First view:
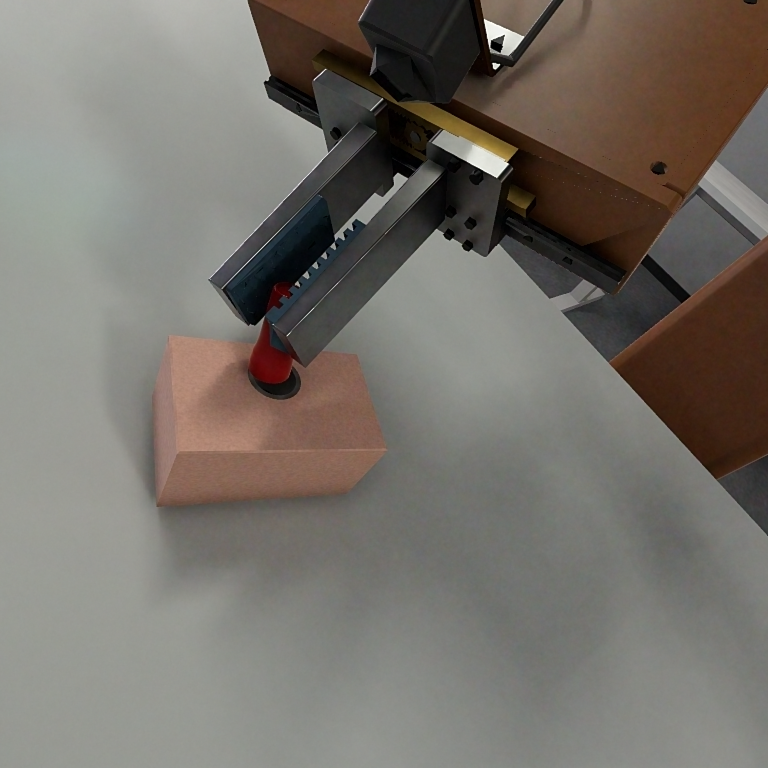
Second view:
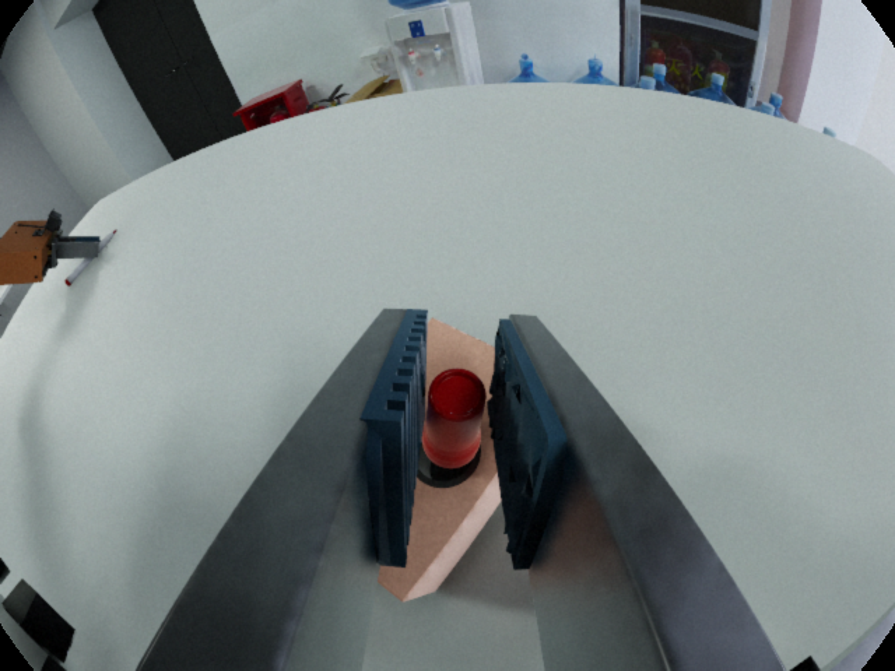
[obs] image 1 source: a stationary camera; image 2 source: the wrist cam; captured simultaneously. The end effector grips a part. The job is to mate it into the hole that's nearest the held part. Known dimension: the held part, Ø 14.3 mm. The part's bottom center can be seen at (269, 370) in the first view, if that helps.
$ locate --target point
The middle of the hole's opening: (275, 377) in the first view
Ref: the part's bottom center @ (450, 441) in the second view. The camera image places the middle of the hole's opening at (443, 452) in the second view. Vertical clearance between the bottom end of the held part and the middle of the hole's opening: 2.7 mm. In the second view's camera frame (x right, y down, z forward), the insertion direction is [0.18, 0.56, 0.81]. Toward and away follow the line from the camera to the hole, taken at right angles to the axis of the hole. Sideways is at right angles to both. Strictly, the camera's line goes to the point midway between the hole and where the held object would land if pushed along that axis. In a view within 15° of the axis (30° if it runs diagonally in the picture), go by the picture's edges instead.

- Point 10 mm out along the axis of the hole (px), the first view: (284, 359)
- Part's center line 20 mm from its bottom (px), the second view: (454, 416)
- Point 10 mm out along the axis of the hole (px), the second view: (435, 440)
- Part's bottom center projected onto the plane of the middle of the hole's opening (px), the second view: (452, 444)
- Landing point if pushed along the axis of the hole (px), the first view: (266, 374)
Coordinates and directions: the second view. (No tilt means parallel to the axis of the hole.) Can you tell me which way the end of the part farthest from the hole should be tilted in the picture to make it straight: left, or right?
Left
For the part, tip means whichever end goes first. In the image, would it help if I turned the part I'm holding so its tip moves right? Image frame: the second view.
Yes
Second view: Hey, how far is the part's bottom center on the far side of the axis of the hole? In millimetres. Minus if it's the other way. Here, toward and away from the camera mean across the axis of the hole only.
0.5
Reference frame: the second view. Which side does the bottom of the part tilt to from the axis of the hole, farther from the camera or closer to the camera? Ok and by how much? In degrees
9° farther
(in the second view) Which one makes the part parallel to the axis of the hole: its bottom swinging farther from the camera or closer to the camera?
Closer
